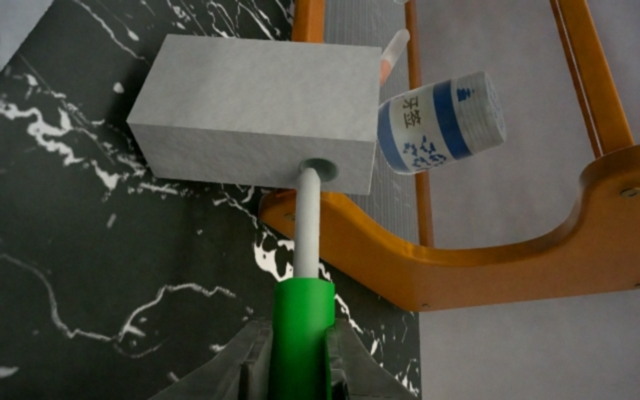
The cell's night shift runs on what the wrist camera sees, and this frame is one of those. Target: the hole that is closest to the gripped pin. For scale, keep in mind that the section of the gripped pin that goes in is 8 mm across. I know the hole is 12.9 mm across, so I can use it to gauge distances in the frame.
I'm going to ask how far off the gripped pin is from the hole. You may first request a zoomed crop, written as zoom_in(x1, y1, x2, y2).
zoom_in(260, 160, 360, 260)
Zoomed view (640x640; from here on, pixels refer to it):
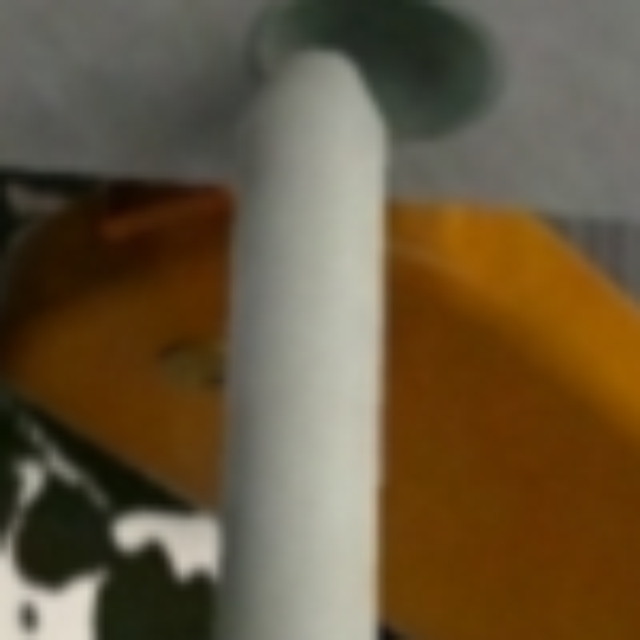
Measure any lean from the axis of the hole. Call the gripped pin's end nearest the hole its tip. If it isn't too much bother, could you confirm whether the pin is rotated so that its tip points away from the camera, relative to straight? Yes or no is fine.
No
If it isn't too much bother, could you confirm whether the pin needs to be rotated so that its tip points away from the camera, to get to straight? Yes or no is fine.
Yes
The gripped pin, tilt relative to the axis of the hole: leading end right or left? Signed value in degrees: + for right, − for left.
-5.8
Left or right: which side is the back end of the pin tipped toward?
Right
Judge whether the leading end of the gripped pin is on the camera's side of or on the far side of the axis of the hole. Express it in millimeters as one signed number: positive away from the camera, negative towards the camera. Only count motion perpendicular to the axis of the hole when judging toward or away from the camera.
+1
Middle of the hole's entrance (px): (375, 63)
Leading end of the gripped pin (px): (314, 68)
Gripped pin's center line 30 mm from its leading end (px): (297, 572)
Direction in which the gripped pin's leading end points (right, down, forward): [0.02, -0.88, 0.48]
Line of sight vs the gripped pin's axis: 57.6 degrees
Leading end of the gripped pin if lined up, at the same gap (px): (374, 71)
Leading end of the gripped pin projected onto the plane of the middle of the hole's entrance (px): (315, 60)
